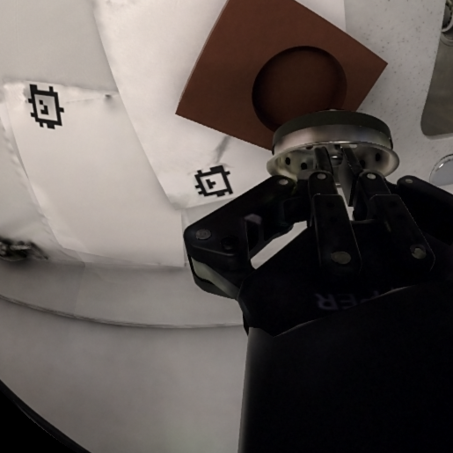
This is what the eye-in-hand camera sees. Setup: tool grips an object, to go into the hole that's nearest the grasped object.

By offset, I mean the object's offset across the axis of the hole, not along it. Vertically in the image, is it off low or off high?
Low

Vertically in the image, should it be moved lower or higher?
Higher

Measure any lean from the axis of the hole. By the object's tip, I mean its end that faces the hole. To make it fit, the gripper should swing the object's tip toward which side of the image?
Left

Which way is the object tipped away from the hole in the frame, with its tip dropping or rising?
rising

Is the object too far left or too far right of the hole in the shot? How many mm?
Right, 8.6 mm
